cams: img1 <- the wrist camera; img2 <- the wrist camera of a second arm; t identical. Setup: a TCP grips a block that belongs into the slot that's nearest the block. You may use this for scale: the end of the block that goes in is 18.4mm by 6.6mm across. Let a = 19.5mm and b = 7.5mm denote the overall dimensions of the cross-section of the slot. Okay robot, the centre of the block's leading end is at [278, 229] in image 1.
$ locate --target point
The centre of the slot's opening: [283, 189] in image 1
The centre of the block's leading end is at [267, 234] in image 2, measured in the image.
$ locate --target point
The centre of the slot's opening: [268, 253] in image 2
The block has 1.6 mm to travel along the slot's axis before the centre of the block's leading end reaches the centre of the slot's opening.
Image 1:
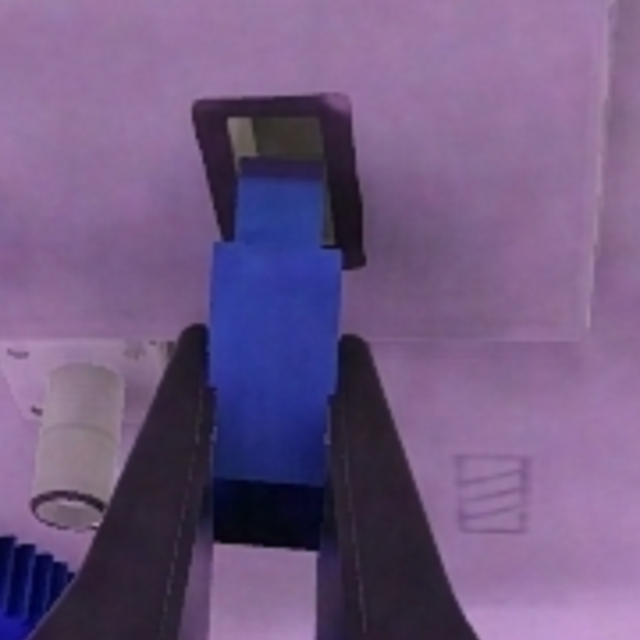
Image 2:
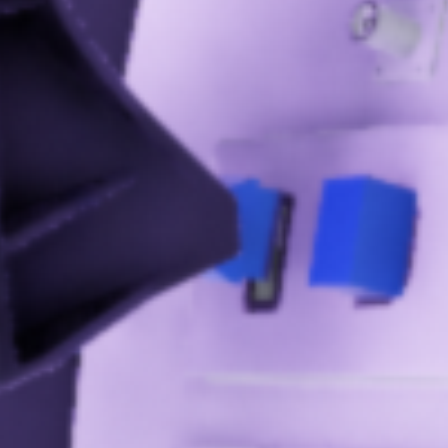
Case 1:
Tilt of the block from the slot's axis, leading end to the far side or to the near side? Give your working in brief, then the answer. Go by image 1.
Leading end at [278, 229]
20 mm back along its center line: [268, 442]
If it were straight, that would be at [268, 450]
The difference has a component of 7.9 px to the near side
At about 6.17 px/mm, that's 7.9 / 6.17 = 1.3 mm
Its rear end leans asin(1.3 / 20) = 4° that way, so its leading end points to the far side
Answer: Far side
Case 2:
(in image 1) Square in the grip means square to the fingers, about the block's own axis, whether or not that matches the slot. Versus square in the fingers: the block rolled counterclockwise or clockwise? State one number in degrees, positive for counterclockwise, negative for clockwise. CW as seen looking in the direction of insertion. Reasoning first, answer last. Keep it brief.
Across its leading end, its midline runs from [238, 227] to [318, 232]
Square in the fingers, that would run from [238, 227] to [318, 232]
So it's rolled about 0°
Answer: 0
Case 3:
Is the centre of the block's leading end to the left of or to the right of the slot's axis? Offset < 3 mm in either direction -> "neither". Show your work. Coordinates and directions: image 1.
Leading end at [278, 229], slot at [283, 189]
Gap along the axis ≈ 1.6 mm
Pushed straight in, it lands at [279, 213]
Its miss has a component of 3.1 px left
Scale that way ≈ 12.18 px/mm
Offset = 3.1 / 12.18 = 0.3 mm
Answer: neither
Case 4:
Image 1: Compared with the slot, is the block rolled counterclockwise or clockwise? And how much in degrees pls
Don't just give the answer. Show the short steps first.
Across its leading end, its midline runs from [238, 227] to [318, 232]
Matched to the slot, that would run from [239, 230] to [318, 229]
So it's rolled about 7° clockwise
Answer: Clockwise, 7 degrees
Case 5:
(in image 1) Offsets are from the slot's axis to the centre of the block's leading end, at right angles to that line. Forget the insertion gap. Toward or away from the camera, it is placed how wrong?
Too far away from the camera
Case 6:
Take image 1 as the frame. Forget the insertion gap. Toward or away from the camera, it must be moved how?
Toward the camera
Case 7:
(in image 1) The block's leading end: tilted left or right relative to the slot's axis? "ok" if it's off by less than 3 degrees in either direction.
ok
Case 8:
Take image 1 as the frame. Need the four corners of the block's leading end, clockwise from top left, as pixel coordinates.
[239, 156], [323, 160], [314, 297], [237, 292]
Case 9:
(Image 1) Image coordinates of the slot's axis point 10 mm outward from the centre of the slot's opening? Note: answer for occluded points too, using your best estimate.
[279, 294]
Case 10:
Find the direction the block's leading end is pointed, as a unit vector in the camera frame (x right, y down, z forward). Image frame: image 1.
[0.12, -0.72, 0.68]
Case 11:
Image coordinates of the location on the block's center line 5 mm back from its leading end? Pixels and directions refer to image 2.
[251, 232]
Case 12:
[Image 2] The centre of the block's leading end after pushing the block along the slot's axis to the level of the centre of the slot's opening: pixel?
[272, 236]
